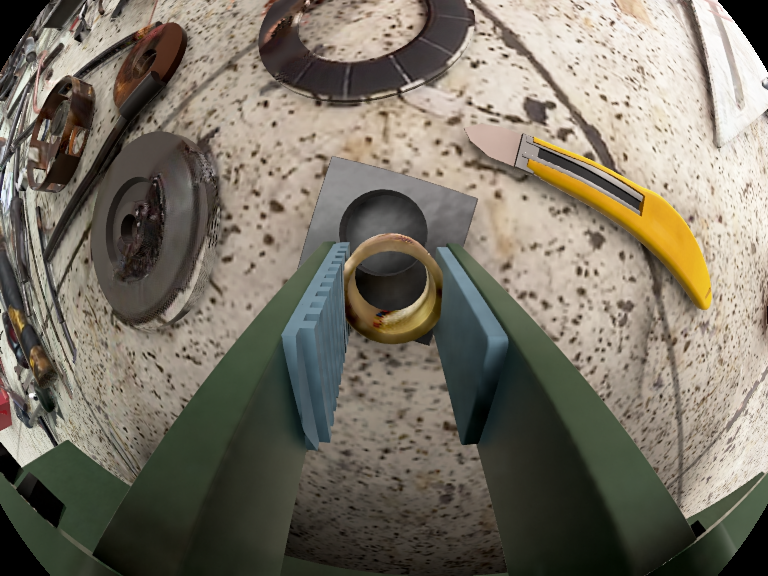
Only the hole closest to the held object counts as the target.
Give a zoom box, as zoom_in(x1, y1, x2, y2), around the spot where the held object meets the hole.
zoom_in(270, 120, 570, 420)
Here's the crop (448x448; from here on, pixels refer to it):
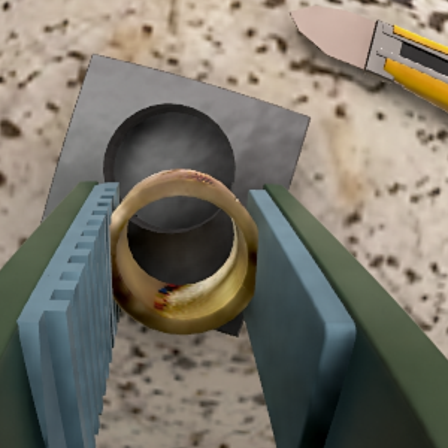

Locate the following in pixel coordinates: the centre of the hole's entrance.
(168, 168)

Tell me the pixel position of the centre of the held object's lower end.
(180, 235)

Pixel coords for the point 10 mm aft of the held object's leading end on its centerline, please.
(181, 248)

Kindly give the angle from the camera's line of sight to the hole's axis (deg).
6

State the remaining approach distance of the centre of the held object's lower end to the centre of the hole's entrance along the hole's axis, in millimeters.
Can't tell exactly when looking along the axis: probably 0 to 10 mm. A look from the side would help.

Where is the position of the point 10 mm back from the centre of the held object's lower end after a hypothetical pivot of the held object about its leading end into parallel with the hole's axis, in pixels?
(176, 240)

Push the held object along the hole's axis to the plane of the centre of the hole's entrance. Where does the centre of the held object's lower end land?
(182, 232)

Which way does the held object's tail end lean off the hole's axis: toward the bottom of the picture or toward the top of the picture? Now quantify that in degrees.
8° down

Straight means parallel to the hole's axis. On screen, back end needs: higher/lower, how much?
Higher, 8°

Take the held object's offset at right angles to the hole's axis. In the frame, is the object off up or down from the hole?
down

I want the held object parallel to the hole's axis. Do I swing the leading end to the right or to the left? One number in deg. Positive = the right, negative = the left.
5

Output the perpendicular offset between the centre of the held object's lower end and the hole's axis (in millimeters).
13.6
